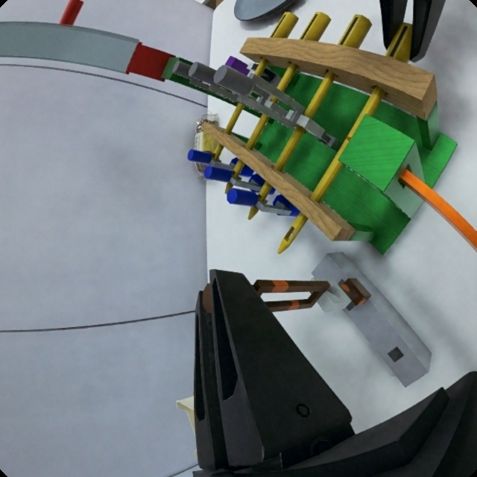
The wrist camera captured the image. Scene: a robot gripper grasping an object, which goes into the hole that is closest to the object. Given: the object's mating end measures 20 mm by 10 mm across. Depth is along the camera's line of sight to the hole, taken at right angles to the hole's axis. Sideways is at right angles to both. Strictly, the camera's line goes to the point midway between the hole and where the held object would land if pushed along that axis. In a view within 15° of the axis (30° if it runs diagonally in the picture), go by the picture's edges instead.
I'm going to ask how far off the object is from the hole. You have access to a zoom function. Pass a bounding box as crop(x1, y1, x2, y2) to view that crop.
crop(290, 210, 430, 350)
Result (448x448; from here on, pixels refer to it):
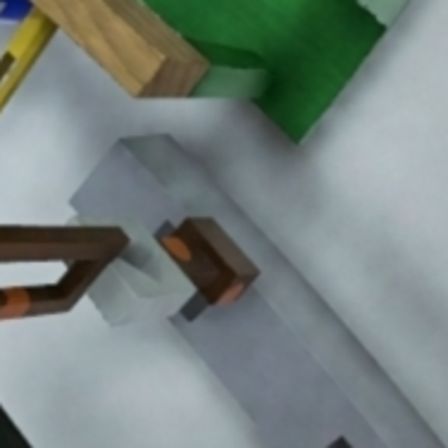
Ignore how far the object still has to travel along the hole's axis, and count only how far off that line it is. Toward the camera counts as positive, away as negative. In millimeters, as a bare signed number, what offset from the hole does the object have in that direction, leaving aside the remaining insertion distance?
17.4
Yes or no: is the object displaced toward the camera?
Yes
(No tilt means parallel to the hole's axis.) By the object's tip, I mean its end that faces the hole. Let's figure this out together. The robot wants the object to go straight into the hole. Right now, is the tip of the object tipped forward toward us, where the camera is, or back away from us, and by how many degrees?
Forward toward us, 2 degrees.
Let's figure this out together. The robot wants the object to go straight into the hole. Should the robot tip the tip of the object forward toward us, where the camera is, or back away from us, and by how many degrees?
Back away from us, 2 degrees.
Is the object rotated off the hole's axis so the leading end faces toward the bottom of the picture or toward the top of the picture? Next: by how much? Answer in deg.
10° down
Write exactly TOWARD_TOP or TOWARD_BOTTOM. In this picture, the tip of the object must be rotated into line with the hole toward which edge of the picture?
TOWARD_TOP
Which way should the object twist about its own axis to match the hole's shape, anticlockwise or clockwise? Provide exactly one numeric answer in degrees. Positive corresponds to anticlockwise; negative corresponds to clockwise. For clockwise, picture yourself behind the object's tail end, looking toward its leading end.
-3
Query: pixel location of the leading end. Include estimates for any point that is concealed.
(224,258)
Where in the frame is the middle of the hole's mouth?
(179,271)
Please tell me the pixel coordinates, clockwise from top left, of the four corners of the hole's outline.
(167,218), (228,286), (189,323), (132,256)
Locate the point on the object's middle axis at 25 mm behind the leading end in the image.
(178,263)
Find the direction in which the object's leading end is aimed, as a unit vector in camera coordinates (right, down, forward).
[0.82, 0.14, 0.56]
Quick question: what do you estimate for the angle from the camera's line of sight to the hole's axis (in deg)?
24
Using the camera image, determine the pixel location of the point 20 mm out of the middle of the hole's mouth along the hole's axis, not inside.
(150,287)
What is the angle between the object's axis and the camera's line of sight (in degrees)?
25
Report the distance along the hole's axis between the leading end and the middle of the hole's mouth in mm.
10.0 mm
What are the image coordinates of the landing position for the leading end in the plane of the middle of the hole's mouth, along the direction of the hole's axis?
(235,251)
